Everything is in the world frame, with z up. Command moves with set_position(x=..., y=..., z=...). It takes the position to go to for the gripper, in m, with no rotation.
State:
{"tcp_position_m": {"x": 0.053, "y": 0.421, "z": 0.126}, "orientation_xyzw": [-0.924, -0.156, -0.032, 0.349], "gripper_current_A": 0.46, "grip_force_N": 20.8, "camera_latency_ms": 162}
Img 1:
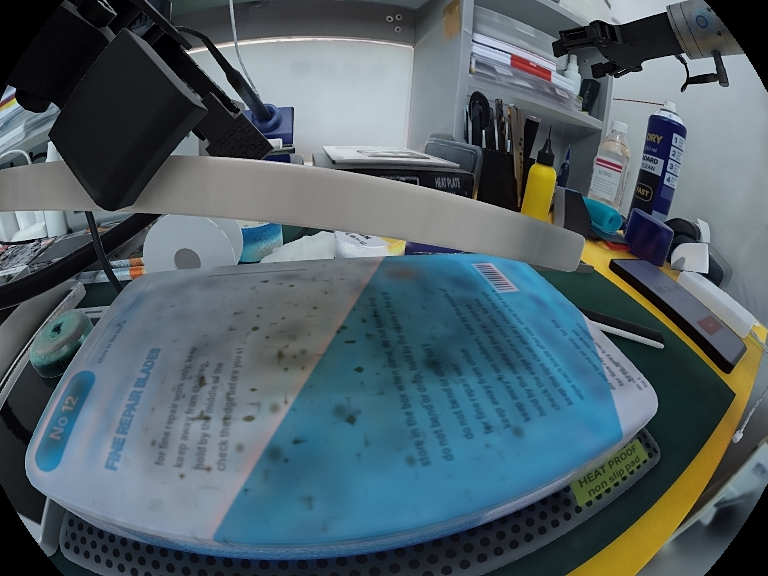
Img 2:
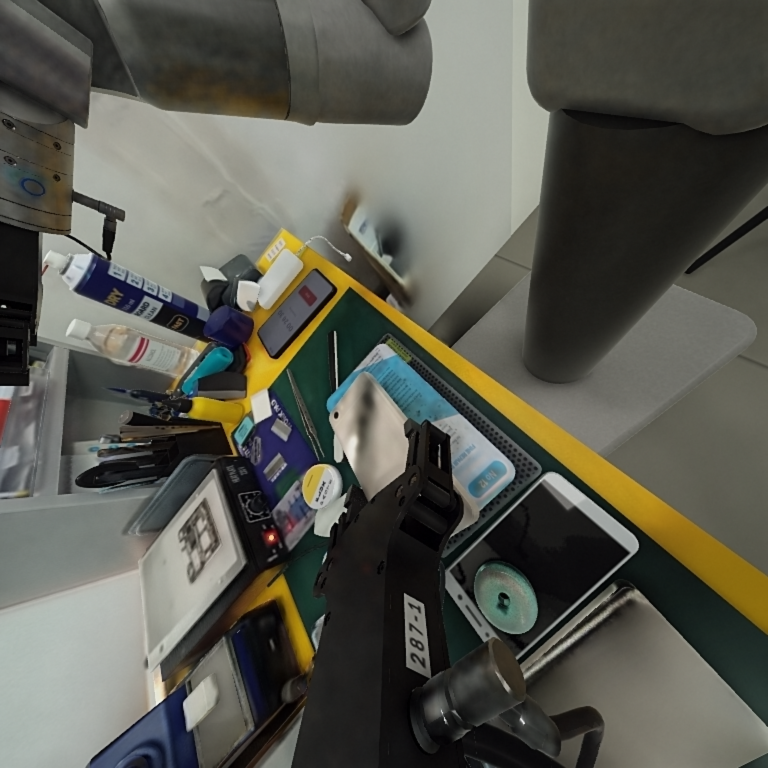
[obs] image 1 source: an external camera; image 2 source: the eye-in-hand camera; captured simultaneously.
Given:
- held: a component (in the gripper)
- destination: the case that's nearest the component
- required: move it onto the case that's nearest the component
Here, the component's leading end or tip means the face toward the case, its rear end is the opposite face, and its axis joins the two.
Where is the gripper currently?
{"x": 0.053, "y": 0.421, "z": 0.126}

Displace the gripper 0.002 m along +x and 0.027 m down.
set_position(x=0.055, y=0.421, z=0.099)
